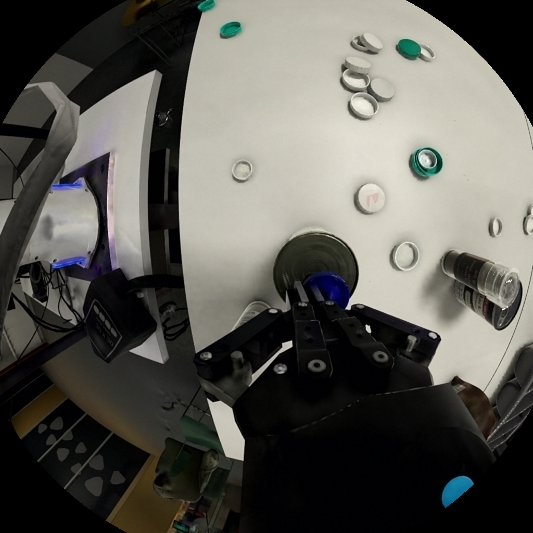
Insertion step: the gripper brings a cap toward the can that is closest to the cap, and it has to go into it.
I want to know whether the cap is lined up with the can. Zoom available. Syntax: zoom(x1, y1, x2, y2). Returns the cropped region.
zoom(240, 170, 440, 370)
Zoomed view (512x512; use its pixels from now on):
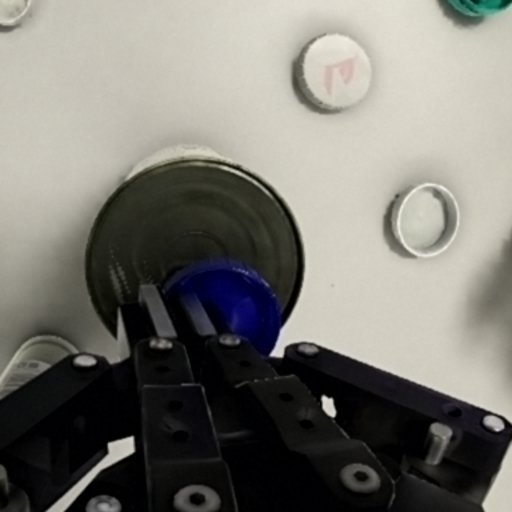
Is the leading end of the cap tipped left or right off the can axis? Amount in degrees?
0°
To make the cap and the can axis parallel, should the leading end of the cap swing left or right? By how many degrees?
0°
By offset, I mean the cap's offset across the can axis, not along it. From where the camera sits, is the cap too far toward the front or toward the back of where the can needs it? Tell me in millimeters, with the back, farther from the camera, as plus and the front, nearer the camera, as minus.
+13.6 mm
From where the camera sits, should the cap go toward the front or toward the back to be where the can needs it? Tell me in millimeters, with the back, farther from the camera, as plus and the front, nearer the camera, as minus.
-13.6 mm
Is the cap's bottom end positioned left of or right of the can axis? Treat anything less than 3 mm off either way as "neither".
Right
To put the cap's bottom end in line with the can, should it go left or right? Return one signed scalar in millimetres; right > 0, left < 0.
-4.0
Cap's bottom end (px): (215, 312)
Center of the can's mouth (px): (195, 270)
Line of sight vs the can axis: 17°
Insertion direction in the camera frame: [0.19, -0.24, 0.95]
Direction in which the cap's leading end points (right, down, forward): [0.18, -0.29, 0.94]
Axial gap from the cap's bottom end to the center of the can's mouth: 6.2 mm
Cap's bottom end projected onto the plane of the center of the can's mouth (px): (214, 306)
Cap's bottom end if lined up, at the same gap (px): (196, 275)
